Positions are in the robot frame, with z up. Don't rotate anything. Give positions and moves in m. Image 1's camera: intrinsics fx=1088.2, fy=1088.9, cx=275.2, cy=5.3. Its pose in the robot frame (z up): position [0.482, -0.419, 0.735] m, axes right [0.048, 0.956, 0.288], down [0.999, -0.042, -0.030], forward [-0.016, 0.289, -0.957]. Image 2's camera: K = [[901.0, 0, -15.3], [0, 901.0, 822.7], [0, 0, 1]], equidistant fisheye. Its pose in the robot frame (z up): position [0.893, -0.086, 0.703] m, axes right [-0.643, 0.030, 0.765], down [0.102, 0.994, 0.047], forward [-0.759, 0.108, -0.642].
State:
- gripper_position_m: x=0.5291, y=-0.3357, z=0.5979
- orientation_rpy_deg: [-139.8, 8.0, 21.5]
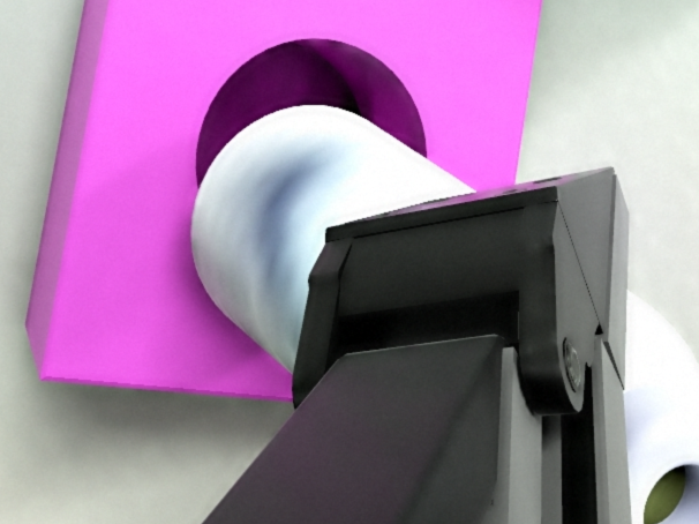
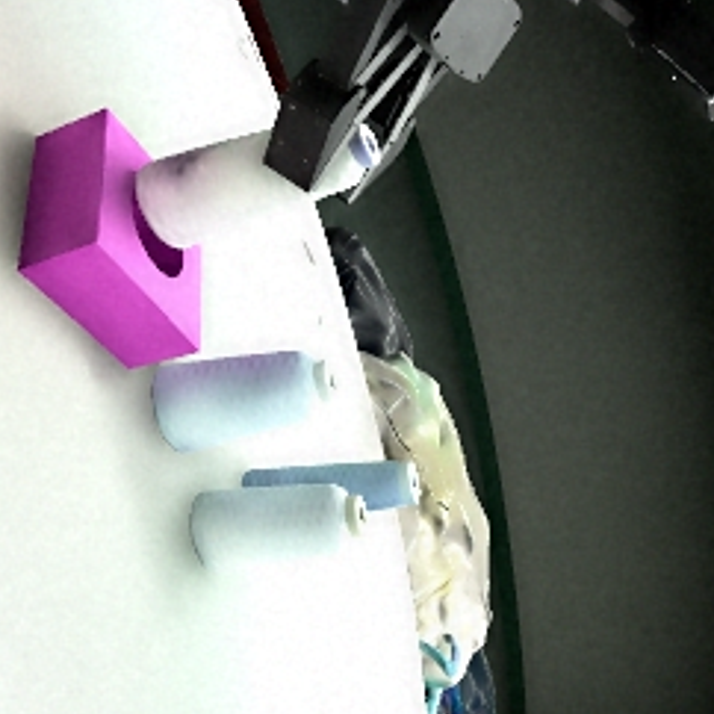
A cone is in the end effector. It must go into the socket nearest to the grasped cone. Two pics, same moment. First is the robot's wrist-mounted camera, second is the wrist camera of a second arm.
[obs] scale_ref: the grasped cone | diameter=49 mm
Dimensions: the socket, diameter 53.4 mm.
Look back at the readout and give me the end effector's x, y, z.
x=0.5291, y=-0.3357, z=0.5979
